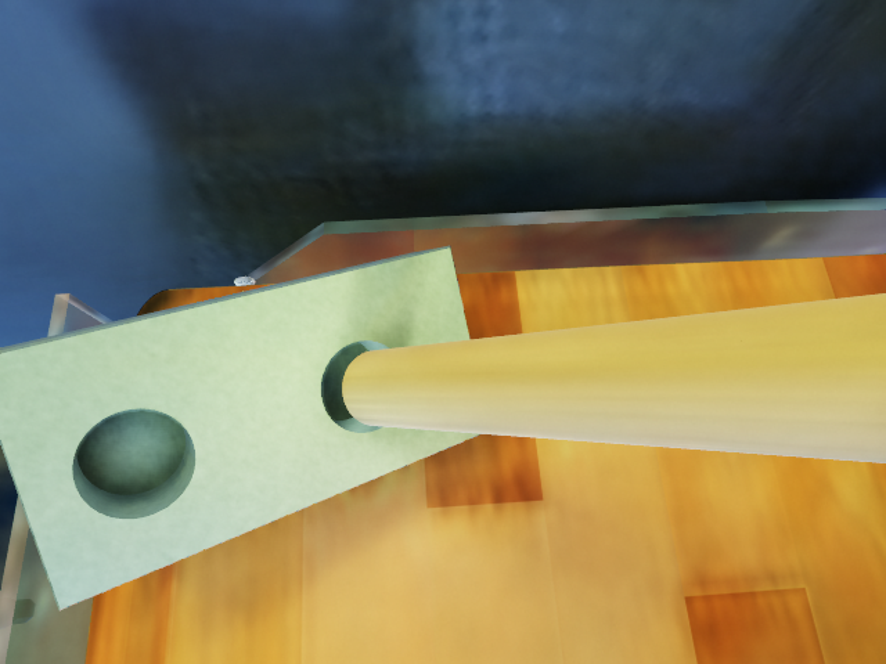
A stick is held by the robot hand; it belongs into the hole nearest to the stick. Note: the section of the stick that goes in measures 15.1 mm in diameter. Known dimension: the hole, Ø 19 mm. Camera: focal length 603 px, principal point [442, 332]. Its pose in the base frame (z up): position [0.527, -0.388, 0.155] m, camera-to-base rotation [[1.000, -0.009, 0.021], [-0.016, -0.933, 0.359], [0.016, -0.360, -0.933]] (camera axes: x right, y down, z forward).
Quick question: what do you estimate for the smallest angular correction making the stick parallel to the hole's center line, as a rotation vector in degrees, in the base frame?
[5, -8, -6]
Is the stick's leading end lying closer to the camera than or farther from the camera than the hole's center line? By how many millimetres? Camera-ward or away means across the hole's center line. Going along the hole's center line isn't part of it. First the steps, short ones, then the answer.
Leading end at [374, 387], hole at [365, 386]
Gap along the axis ≈ 3.6 mm
Pushed straight in, it lands at [367, 385]
Its miss has a component of 1.7 px farther from the camera
Scale that way ≈ 4.5 px/mm
Offset = 1.7 / 4.5 = 0.4 mm
=> farther, 0.4 mm
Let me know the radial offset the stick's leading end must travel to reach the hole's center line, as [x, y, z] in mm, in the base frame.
[-0.4, -0.2, 0.1]
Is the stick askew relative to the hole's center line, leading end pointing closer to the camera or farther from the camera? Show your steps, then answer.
If it were straight, the stick would be seen about 24° from end-on
It's seen about 32° from end-on
Its back end leans 32 - 24 = 8° farther from the camera, so its leading end points closer to the camera
=> closer
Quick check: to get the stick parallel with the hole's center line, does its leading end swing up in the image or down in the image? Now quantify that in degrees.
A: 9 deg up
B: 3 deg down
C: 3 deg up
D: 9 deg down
A
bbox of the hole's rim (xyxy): [320, 340, 406, 432]
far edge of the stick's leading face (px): [403, 397]
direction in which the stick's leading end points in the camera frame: [-0.62, 0.07, 0.78]
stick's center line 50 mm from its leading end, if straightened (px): [526, 432]
